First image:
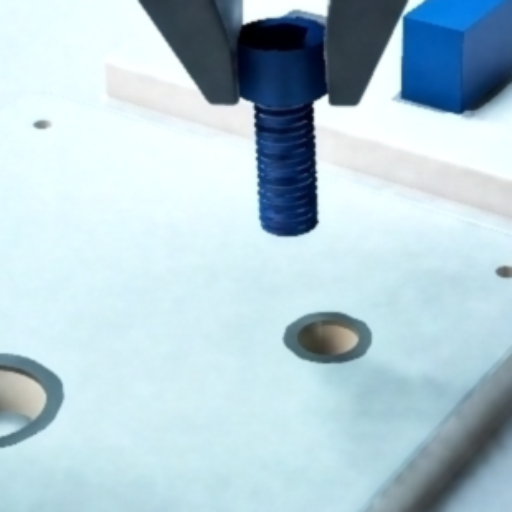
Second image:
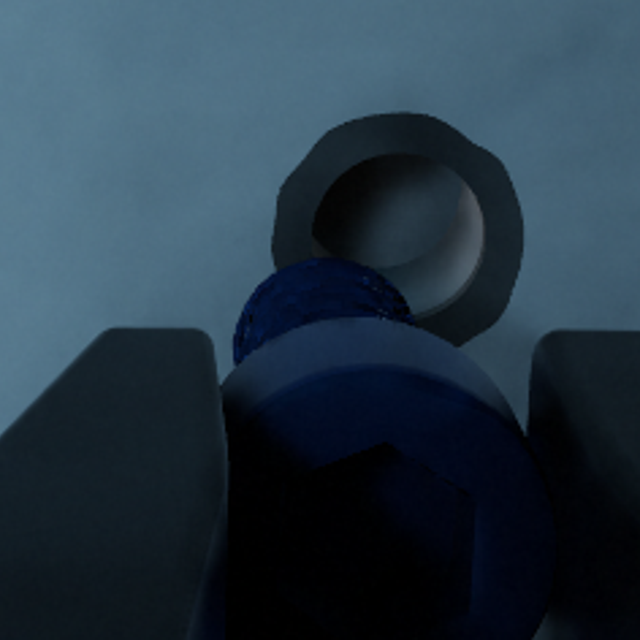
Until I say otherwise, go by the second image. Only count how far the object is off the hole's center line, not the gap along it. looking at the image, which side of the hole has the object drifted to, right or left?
left
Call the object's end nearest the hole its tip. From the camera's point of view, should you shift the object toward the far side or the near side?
The far side
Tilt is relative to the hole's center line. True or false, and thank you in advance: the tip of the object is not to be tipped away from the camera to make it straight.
True
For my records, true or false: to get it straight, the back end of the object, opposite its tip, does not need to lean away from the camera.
False
